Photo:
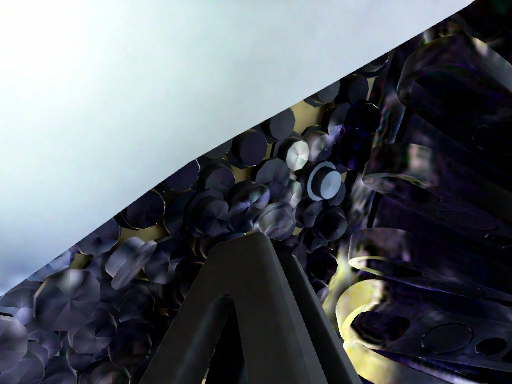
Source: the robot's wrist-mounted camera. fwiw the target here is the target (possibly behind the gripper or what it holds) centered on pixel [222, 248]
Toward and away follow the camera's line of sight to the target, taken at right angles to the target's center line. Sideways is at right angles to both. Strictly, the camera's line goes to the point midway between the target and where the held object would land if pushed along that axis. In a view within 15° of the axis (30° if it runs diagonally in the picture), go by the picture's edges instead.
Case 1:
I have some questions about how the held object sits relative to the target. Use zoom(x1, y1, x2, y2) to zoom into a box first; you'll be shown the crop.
zoom(150, 200, 260, 310)
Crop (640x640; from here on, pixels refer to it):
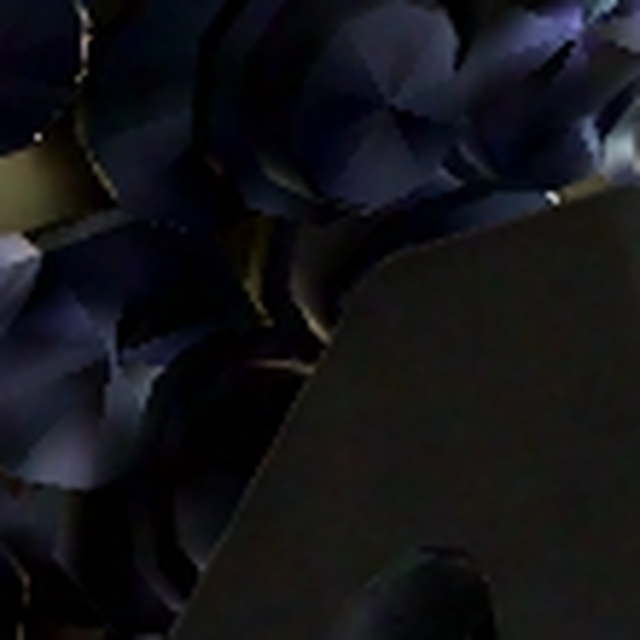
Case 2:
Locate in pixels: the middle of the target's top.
(420, 284)
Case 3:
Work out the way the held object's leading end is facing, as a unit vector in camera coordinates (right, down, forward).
[-0.58, -0.37, 0.73]
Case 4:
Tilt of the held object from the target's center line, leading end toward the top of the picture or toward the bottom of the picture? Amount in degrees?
Up, 2°
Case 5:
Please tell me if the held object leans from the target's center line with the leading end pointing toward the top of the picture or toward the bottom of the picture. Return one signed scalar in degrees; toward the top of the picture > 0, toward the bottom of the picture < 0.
2
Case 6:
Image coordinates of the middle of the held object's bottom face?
(462, 312)
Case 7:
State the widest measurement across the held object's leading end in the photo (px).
297 px
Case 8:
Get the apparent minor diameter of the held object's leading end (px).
205 px
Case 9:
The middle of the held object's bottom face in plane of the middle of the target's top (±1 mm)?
No
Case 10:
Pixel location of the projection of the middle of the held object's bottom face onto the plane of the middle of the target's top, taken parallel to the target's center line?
(380, 244)
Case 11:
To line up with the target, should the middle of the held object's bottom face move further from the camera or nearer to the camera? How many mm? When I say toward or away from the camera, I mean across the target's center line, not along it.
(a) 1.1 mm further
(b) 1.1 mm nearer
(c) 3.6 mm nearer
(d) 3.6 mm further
d
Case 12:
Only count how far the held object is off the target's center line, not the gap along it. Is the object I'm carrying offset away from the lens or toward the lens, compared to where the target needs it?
It's offset toward the lens.
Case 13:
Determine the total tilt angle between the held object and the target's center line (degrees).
2°
